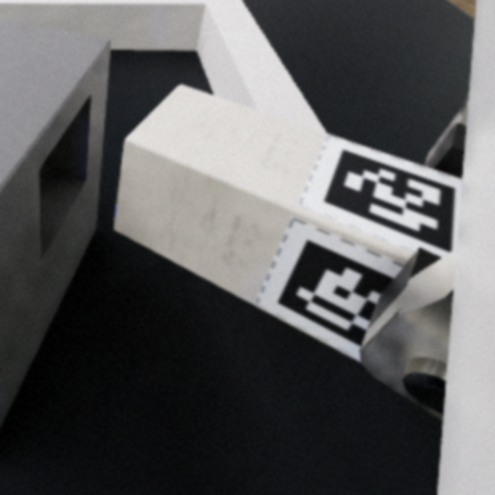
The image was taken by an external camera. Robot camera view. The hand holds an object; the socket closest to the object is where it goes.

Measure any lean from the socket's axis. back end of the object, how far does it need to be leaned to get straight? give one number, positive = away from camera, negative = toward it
+8°
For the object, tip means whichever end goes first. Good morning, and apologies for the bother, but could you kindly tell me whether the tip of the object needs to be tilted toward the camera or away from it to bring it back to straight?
Toward
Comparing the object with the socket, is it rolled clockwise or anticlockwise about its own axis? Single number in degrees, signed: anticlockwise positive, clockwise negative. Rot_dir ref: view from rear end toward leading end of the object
-2
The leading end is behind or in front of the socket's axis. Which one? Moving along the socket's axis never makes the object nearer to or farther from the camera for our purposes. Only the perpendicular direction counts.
Behind
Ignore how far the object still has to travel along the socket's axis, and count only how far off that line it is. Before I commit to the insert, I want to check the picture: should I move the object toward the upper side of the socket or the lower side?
Move it toward the lower side in the picture.
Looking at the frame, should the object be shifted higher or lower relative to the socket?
Lower
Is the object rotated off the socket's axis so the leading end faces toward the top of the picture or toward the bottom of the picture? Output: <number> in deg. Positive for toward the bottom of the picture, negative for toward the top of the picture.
-8
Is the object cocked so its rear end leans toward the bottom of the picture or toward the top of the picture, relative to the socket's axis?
Down
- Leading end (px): [145, 155]
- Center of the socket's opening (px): [66, 175]
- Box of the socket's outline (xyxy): [39, 93, 91, 261]
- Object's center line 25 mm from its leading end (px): [242, 197]
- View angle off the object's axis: 74 deg
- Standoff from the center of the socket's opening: 0.0165 m
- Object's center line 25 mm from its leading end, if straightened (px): [247, 184]
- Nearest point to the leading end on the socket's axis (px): [129, 195]
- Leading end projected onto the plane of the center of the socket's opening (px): [86, 138]
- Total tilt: 12 deg
